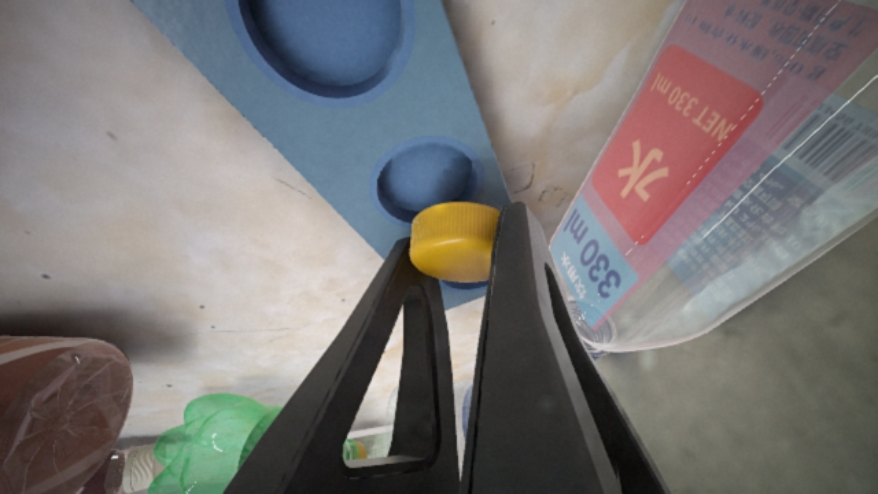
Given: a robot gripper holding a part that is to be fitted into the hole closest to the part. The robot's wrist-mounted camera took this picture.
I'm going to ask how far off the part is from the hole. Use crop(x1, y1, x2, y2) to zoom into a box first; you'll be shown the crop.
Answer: crop(320, 70, 560, 310)
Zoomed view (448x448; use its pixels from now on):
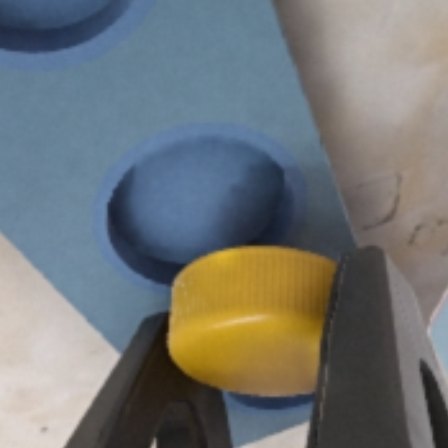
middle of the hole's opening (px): [202, 220]
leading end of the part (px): [267, 299]
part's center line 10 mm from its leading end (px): [264, 357]
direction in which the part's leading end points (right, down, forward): [0.08, -0.89, 0.44]
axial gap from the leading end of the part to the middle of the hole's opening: 15.8 mm
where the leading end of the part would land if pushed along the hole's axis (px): [247, 234]

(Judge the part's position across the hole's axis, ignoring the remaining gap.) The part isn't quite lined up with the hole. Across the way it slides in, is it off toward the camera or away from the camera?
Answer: away

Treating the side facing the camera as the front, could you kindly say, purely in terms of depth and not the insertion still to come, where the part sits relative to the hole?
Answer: Behind it

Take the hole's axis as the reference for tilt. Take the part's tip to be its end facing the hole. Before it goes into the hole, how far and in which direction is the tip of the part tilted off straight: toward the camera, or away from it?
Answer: 12° toward the camera

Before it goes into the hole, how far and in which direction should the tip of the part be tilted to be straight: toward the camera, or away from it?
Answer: 12° away from the camera
